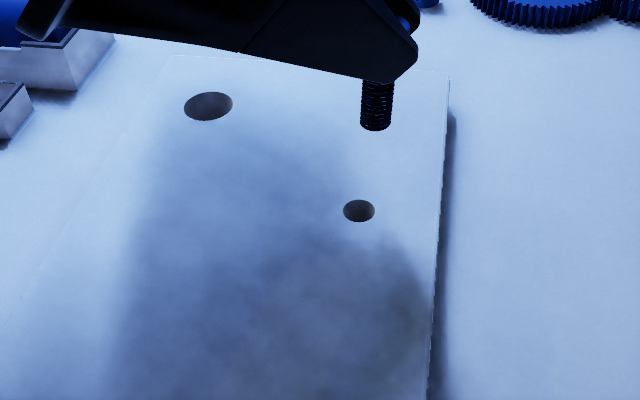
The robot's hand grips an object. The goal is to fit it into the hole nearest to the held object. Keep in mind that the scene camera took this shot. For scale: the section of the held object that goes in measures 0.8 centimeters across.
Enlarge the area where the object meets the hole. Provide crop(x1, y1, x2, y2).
crop(270, 40, 470, 240)
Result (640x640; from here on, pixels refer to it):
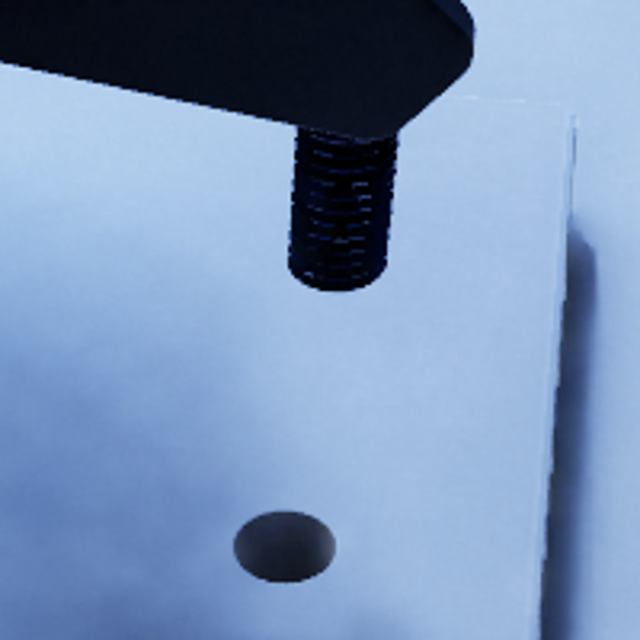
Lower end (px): (336, 264)
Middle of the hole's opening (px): (285, 545)
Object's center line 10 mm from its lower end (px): (345, 161)
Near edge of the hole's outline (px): (284, 582)
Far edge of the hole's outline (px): (285, 510)
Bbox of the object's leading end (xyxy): [287, 235, 386, 294]
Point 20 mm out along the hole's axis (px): (285, 374)
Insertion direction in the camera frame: [0.04, 0.72, 0.69]
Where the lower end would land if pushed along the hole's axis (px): (331, 515)
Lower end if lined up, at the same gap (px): (285, 295)
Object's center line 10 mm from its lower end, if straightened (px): (338, 162)
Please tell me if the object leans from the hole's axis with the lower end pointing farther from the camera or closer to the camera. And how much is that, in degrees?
0°
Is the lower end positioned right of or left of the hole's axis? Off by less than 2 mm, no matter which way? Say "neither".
Right
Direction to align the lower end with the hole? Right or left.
Left
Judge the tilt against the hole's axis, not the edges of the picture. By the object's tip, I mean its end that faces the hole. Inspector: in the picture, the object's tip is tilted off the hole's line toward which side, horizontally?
Left
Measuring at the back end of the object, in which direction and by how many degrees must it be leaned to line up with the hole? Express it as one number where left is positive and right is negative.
+3°
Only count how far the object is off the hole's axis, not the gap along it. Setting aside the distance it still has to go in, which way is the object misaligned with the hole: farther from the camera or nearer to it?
Farther
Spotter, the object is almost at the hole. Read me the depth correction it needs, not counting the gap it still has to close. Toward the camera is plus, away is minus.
+4.0 mm
